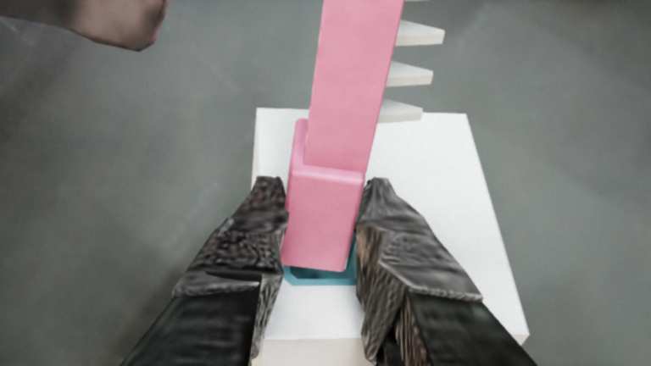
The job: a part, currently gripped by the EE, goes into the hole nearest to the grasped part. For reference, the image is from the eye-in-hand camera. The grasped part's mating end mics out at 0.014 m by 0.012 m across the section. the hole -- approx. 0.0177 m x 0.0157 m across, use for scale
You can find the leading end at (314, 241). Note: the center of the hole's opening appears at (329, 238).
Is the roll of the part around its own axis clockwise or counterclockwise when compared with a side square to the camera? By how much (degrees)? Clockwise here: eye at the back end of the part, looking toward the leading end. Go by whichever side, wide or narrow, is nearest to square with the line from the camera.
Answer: counterclockwise, 3.0°
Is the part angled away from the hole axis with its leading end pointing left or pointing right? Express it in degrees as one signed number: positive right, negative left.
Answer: 1.2
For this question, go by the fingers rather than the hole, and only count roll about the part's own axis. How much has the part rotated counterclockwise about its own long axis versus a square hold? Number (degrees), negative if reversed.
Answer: -5.1
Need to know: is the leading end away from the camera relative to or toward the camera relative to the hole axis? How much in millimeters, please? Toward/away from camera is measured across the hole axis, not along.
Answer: toward, 3.6 mm
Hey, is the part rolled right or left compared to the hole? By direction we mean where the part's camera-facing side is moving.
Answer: left
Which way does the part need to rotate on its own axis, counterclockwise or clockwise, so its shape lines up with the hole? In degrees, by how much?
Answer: counterclockwise, 9.0°
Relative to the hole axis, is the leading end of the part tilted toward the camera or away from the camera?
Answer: toward
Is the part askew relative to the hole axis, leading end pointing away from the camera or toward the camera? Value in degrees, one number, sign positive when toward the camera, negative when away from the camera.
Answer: 5.3
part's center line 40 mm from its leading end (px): (343, 64)
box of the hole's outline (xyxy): [286, 201, 375, 279]
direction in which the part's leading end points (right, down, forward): [-0.12, 0.70, 0.71]
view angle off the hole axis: 35.1°
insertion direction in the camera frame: [-0.12, 0.62, 0.77]
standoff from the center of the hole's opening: 3.1 mm
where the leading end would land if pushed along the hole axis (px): (312, 250)
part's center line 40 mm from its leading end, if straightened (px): (345, 82)
